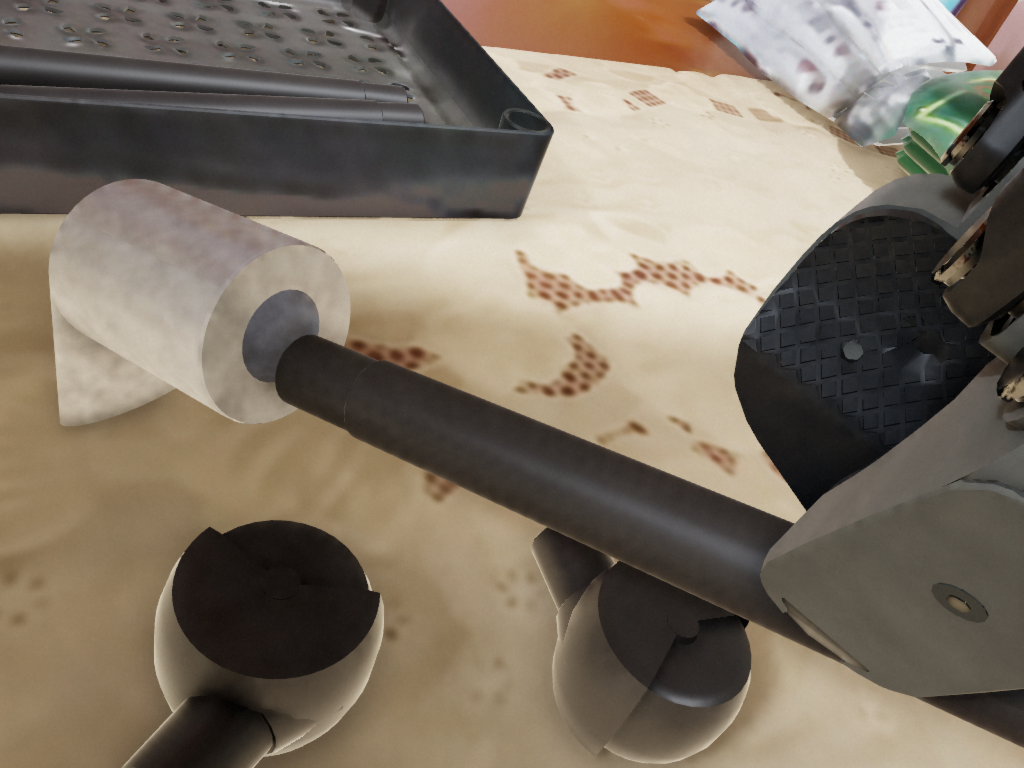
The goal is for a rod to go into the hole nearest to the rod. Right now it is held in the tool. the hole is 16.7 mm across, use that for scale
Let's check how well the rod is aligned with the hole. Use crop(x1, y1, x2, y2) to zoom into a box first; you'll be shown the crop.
crop(130, 80, 550, 500)
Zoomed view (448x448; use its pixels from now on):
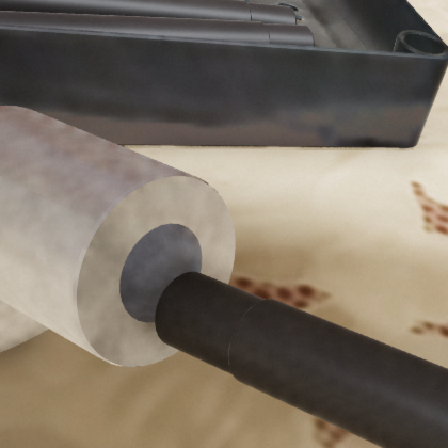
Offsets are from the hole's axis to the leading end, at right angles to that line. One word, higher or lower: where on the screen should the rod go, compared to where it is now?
higher
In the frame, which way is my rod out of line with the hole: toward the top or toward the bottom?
bottom
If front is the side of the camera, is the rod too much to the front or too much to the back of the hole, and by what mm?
Too much to the back, 5 mm.
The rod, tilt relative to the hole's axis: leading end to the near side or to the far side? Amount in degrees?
1° to the near side
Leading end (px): [181, 307]
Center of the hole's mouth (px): [162, 273]
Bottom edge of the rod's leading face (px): [164, 343]
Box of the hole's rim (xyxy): [119, 223, 201, 322]
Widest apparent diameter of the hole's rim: 105 px
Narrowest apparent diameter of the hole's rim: 74 px
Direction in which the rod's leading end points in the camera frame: [-0.84, -0.32, 0.45]
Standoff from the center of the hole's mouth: 2 mm
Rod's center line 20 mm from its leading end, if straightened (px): [272, 354]
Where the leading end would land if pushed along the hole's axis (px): [172, 303]
